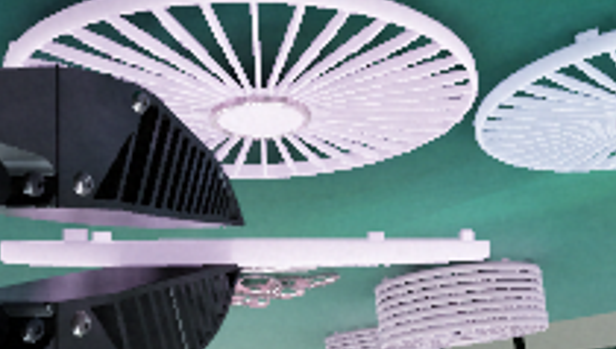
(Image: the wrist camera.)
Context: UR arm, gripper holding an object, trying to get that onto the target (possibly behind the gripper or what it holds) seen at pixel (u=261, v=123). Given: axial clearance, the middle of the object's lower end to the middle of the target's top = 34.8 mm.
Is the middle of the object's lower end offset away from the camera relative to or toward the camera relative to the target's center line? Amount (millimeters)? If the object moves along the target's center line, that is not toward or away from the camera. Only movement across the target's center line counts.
Hard to tell from this view: somewhere between 2 mm away and 13 mm away. A closer look or another angle would help.
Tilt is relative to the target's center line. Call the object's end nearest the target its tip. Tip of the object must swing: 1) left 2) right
1
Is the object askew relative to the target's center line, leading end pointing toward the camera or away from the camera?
toward
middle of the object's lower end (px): (265, 231)
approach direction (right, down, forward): [-0.13, -0.96, 0.23]
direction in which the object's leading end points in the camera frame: [0.00, -1.00, 0.03]
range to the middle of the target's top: 26.3 cm
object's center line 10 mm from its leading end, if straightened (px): (267, 261)
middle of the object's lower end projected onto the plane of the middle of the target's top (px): (259, 127)
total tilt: 14.2 deg
